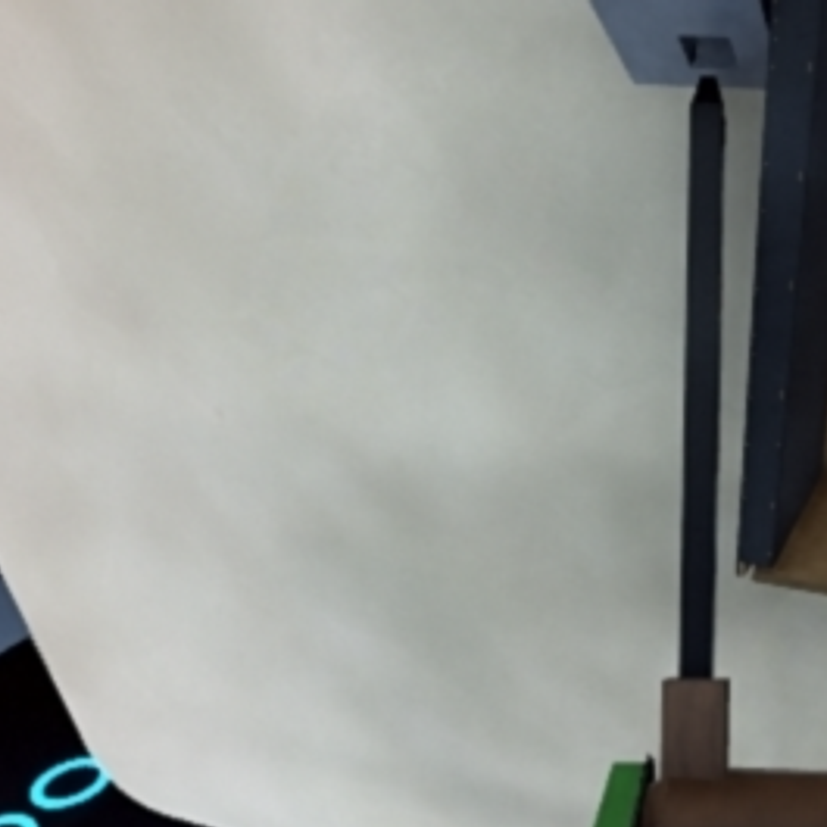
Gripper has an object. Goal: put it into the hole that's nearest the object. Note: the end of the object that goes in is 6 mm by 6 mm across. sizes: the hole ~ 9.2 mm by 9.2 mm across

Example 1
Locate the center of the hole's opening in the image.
[709, 53]
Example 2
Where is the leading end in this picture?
[708, 79]
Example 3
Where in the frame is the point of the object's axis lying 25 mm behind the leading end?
[705, 220]
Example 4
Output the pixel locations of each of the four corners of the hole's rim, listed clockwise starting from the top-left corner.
[676, 35], [729, 36], [740, 70], [690, 68]
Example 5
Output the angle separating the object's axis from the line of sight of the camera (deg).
56 degrees
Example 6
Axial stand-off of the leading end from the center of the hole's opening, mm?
3.0 mm
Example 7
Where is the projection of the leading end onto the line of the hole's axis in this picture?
[706, 70]
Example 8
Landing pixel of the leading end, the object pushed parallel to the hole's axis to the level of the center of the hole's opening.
[711, 62]
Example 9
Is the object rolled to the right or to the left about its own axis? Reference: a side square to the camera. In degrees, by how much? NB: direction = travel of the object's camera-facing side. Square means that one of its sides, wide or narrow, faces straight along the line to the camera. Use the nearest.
Unclear from this view: somewhere between 38 degrees left and 2 degrees left. I'd look again from closer, or from another side.
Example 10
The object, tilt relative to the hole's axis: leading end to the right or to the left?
left
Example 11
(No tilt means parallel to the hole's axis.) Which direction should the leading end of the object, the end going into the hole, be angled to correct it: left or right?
right
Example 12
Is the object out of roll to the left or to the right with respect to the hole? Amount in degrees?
Hard to tell from this view: somewhere between 10 degrees left and 26 degrees right. I'd look again from closer, or from another side.
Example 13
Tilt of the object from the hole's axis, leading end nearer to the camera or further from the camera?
further
